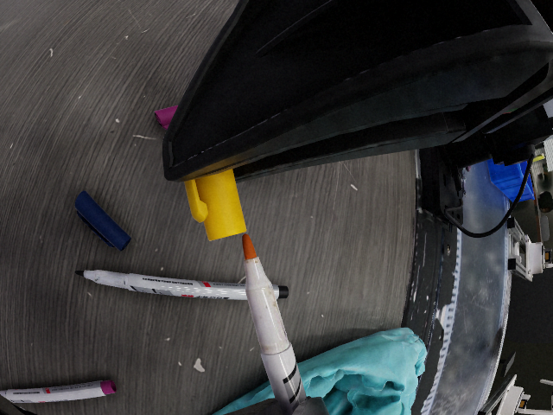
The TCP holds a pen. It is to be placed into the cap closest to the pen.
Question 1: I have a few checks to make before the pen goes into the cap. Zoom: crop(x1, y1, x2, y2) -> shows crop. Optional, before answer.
crop(150, 190, 270, 310)
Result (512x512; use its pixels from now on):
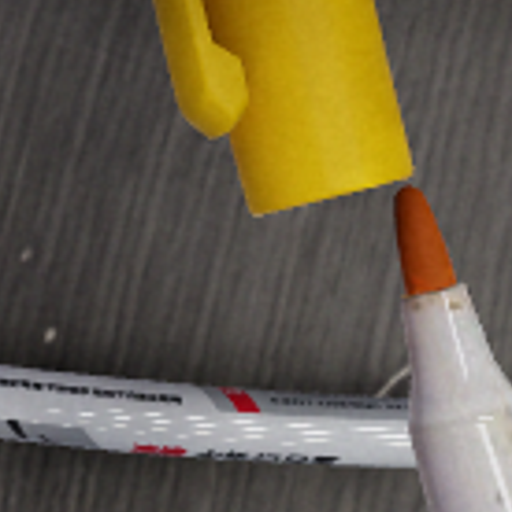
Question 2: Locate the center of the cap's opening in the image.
(332, 196)
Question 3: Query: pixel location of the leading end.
(406, 186)
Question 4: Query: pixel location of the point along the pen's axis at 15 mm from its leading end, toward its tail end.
(460, 397)
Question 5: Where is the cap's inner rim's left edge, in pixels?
(263, 213)
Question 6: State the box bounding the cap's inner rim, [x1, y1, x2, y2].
[263, 178, 401, 213]
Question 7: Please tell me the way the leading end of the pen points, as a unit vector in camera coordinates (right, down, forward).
[-0.24, -0.96, 0.12]
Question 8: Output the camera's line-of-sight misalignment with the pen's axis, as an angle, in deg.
88
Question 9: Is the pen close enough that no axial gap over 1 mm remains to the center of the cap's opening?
yes
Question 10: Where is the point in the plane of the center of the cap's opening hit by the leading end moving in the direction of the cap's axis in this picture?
(403, 177)
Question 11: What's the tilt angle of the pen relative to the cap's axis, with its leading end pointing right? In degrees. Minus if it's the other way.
1
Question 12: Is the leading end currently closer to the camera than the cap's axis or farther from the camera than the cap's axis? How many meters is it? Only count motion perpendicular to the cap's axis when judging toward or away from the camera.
Hard to tell from this view: probably between 0.0050 m closer and 0.0220 m farther. I'd look again from closer, or from another side.
